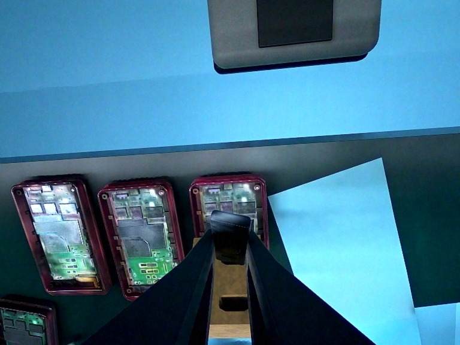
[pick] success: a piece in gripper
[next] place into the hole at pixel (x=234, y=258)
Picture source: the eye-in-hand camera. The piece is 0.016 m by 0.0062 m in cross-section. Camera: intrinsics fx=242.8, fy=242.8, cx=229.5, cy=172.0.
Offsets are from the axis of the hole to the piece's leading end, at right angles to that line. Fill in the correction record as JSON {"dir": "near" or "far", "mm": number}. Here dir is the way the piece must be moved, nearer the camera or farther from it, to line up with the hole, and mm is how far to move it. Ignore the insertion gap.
{"dir": "far", "mm": 12.8}

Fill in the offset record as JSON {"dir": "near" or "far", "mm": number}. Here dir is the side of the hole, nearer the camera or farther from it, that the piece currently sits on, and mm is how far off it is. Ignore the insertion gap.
{"dir": "near", "mm": 12.8}

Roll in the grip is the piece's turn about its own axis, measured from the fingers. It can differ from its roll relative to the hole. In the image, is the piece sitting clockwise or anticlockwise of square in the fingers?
clockwise

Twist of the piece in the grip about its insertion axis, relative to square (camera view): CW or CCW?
CW

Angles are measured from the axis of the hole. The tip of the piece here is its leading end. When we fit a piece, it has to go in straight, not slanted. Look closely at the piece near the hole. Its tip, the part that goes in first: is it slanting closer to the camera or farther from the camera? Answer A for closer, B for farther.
B

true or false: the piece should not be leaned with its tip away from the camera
true

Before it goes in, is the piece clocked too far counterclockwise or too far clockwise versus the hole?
clockwise

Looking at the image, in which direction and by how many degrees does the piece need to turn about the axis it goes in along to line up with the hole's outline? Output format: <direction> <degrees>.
counterclockwise 12

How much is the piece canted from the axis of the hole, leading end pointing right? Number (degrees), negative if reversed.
-5

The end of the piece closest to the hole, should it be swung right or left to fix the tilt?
It should be swung right.

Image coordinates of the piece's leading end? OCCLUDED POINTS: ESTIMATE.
x=230, y=258

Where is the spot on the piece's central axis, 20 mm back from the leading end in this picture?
x=230, y=243

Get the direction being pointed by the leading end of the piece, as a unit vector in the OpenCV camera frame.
[0.00, 0.62, 0.79]

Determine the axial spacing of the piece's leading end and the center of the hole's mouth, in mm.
28.3 mm

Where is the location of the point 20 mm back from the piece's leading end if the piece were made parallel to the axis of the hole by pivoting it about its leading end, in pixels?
x=225, y=239

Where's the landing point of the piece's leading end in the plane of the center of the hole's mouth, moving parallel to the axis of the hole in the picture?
x=236, y=278

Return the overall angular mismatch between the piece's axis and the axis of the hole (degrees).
9°
